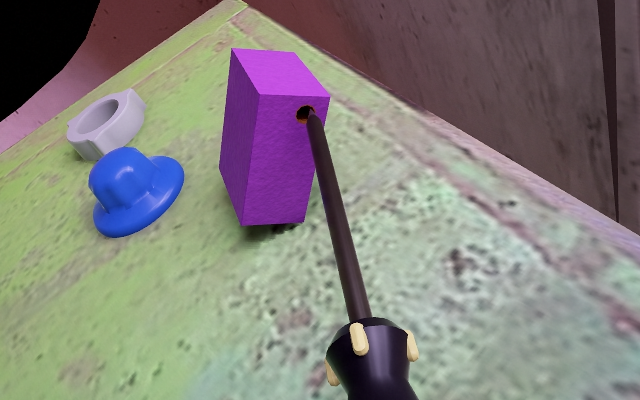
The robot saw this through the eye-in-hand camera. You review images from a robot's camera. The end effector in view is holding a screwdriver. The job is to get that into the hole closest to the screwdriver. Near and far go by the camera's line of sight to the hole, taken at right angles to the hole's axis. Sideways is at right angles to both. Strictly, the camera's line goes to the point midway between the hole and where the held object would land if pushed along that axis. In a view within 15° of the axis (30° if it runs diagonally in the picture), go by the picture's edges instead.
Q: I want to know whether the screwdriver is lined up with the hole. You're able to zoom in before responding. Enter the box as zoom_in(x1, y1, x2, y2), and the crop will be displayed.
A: zoom_in(260, 70, 360, 170)
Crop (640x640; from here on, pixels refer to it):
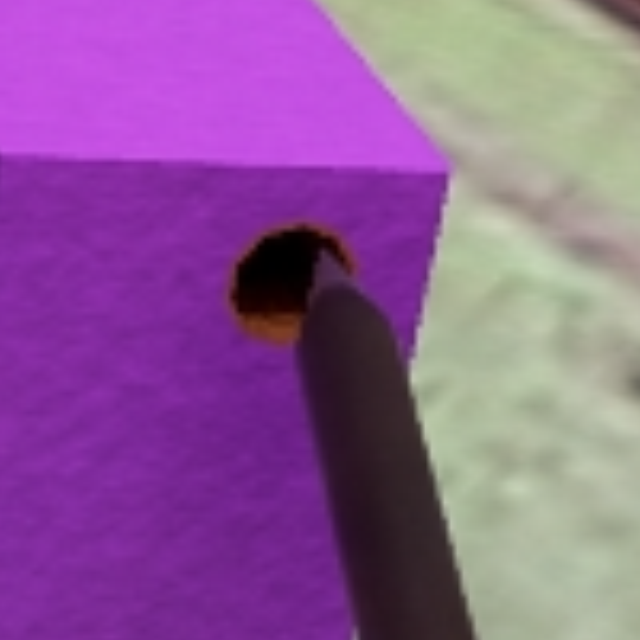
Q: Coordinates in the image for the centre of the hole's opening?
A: (291, 283)
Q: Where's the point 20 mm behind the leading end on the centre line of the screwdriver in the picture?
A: (372, 459)
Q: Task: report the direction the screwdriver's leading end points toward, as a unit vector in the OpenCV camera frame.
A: [-0.15, -0.69, 0.71]
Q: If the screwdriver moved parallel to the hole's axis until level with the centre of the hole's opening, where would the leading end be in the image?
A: (300, 216)
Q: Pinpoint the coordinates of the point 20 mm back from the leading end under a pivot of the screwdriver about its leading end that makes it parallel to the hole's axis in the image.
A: (441, 408)
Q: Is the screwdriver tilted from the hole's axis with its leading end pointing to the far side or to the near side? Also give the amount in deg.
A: 1° to the near side
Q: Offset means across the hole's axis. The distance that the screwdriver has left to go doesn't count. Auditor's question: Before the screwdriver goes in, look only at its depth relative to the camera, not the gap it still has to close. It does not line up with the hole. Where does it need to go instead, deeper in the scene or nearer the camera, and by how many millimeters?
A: Deeper in the scene, 3 mm
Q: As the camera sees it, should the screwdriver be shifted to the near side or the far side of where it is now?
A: the far side
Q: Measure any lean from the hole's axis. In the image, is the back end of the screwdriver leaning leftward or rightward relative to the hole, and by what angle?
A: Leftward, 13°
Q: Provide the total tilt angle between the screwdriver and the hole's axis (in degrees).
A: 13
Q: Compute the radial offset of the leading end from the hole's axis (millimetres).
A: 4
